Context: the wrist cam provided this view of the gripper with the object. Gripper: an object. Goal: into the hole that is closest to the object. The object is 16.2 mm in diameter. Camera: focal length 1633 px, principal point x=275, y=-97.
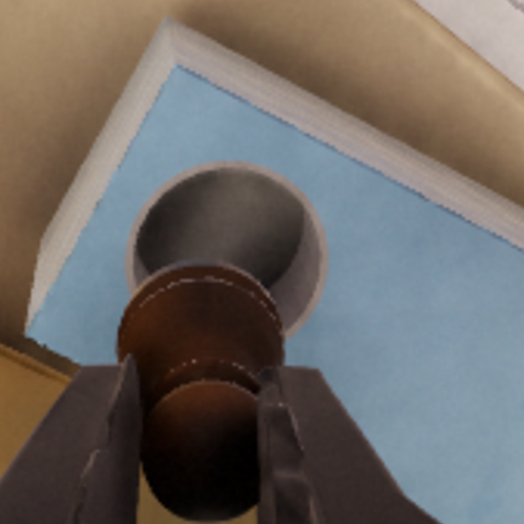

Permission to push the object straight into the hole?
No. Tilt the object's back end 6.5° to the near side, pivoting on its leading end. Shift the object 4.2 mm right. Then slide it straight in.
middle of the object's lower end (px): x=199, y=330
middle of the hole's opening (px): x=227, y=261
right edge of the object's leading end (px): x=278, y=314
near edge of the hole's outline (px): x=210, y=169
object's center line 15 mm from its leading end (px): x=205, y=402
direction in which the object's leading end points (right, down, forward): [-0.08, -0.18, 0.98]
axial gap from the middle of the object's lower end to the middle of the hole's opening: 17.5 mm
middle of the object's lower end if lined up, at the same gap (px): x=238, y=310
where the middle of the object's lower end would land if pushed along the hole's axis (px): x=191, y=278
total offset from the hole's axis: 4.3 mm
